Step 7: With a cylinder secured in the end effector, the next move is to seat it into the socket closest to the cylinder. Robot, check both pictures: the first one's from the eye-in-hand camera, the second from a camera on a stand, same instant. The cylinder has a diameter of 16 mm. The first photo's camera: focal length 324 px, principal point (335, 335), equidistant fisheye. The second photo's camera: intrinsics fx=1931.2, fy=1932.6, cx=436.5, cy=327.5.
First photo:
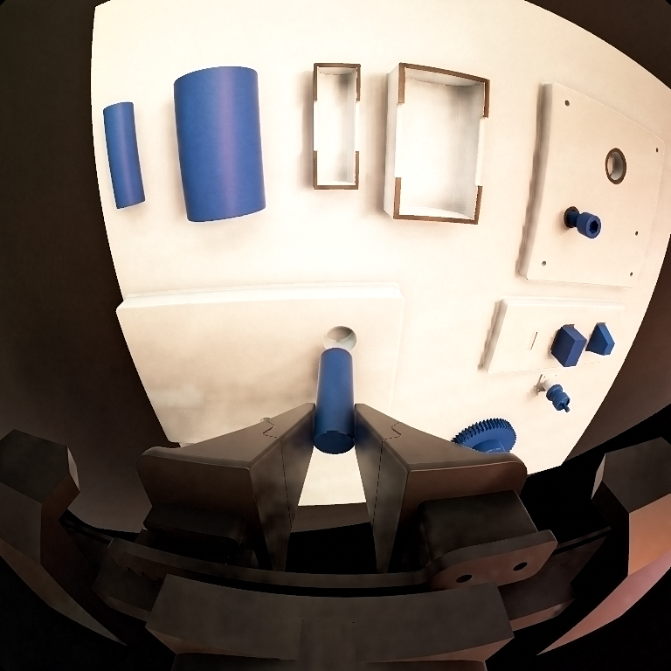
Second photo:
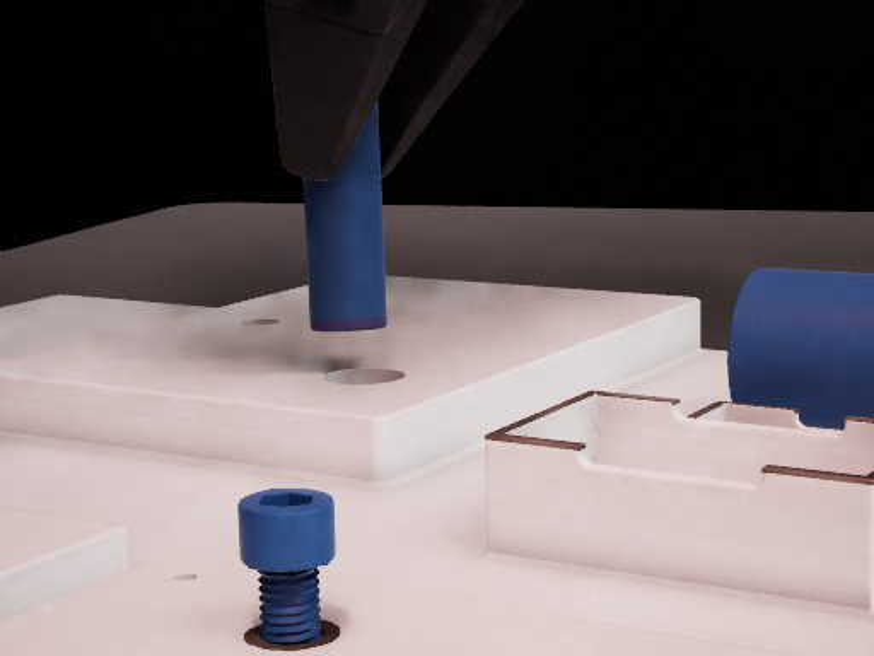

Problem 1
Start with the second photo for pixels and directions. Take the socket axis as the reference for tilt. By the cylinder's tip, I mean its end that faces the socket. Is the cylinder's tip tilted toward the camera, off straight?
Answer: Yes.
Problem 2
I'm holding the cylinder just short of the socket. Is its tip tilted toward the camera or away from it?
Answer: Toward the camera.
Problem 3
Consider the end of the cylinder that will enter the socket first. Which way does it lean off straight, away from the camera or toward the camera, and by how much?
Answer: Toward the camera, 6°
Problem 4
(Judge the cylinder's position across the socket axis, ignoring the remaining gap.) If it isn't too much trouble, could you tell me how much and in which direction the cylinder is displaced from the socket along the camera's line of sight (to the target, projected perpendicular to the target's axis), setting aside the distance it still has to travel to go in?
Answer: 4.8 mm away from the camera
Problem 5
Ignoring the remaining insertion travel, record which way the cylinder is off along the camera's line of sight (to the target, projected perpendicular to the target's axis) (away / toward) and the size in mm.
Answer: Away, 4.8 mm
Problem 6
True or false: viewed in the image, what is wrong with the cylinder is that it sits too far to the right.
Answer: False
